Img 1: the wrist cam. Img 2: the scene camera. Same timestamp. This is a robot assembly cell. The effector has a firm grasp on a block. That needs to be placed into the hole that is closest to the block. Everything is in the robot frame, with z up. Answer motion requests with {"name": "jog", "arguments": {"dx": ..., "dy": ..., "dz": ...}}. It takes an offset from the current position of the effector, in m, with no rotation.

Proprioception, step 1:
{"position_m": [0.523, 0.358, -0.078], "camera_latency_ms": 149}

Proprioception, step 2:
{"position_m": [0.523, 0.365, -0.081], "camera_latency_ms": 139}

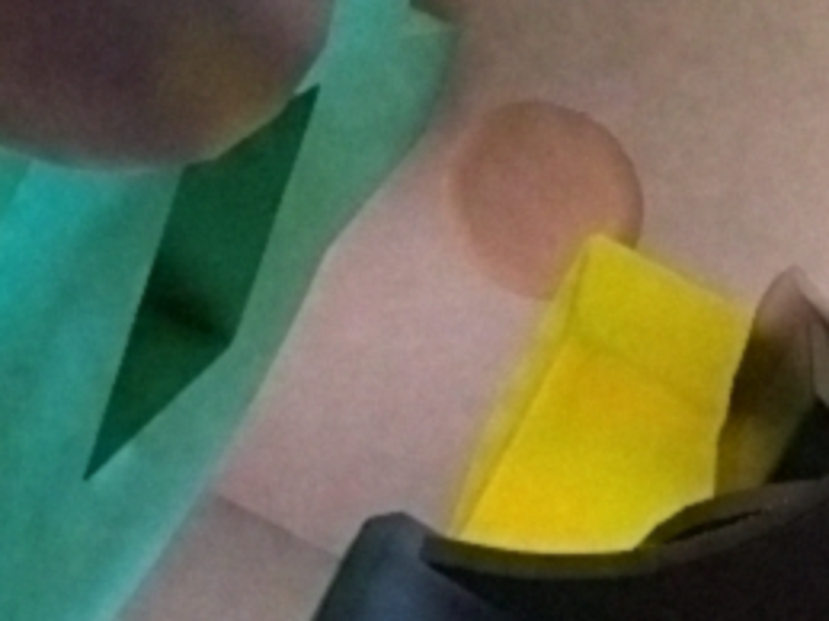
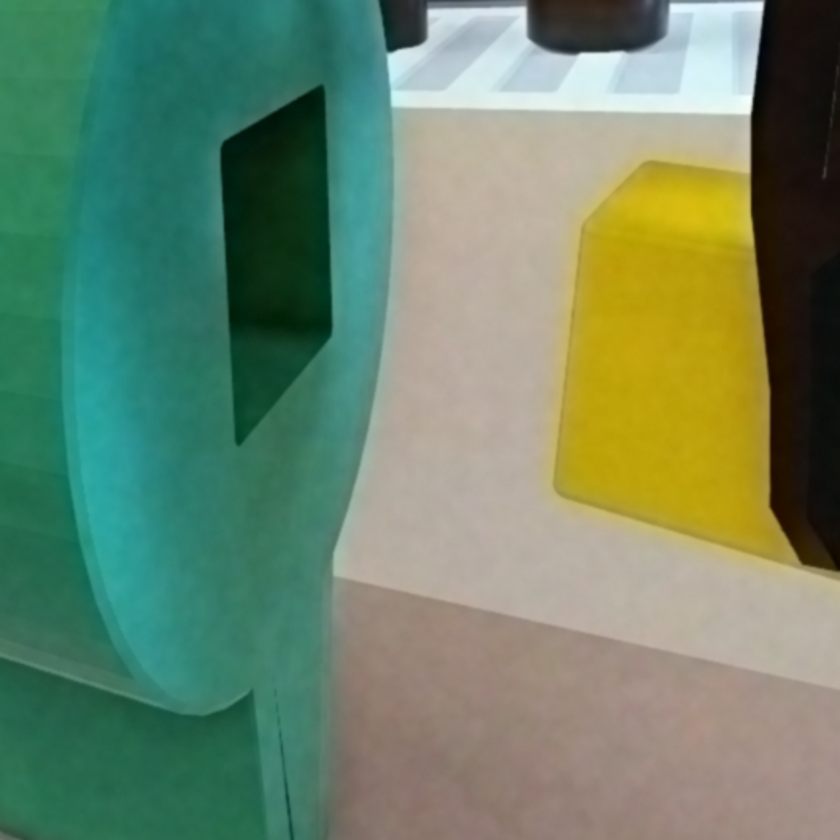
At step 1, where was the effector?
[0.523, 0.358, -0.078]
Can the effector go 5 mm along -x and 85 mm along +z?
{"name": "jog", "arguments": {"dx": -0.005, "dy": 0.000, "dz": 0.085}}
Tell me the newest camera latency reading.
139 ms
